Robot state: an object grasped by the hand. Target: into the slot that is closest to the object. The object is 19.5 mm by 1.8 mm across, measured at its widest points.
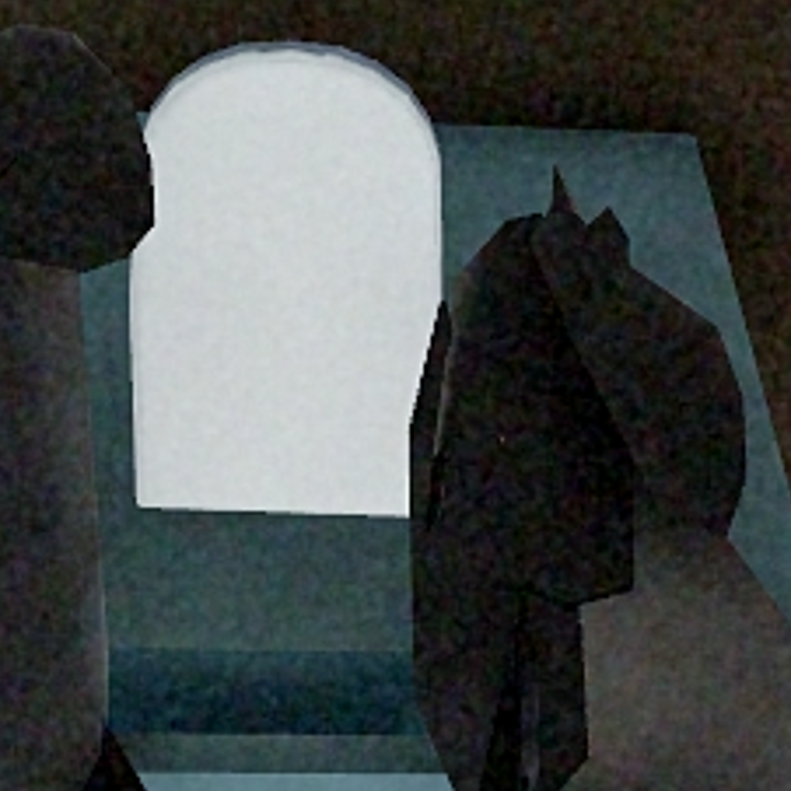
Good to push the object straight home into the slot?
Not yet. Swing the object's back end 5° right and 4° toward the camera, pivoting on its leading end. Turn it 5° counterclockwise, as seen from its back end. Then slide it straight in.
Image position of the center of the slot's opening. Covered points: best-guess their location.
(259, 691)
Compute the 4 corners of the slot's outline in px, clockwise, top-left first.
(91, 647), (420, 652), (429, 735), (89, 732)
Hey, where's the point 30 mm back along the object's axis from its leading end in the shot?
(289, 147)
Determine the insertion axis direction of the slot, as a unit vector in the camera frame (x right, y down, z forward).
[-0.10, 0.69, 0.71]
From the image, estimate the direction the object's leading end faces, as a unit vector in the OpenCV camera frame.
[-0.02, 0.75, 0.66]
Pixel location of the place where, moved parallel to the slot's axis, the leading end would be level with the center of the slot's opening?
(254, 694)
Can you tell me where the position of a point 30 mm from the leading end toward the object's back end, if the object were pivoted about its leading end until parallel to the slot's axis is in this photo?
(329, 175)
